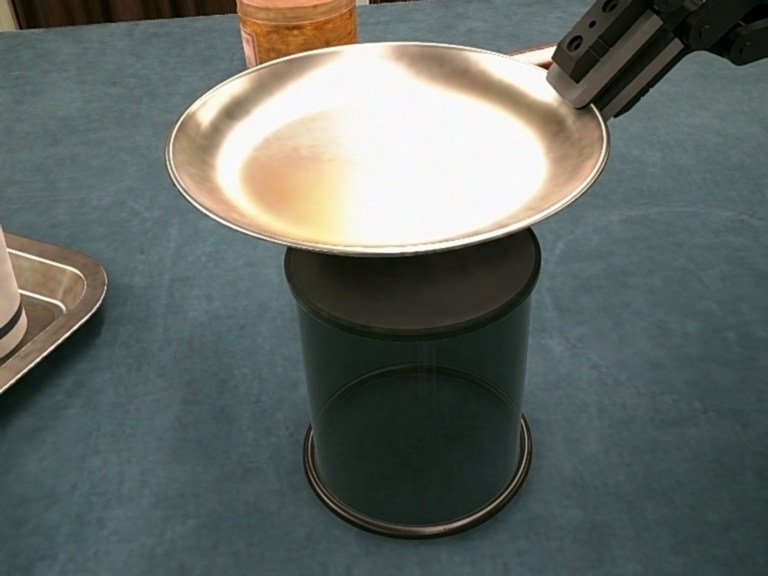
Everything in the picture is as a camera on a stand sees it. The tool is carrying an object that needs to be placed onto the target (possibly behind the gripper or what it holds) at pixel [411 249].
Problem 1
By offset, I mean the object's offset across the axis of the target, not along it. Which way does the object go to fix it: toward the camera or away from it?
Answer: Toward the camera, 18.7 mm.
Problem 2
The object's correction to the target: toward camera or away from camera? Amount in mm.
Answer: Toward camera, 18.7 mm.
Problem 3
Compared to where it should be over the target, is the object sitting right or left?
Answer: left
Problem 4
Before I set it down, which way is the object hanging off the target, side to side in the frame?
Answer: Left
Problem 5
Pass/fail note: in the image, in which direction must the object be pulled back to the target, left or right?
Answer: Right
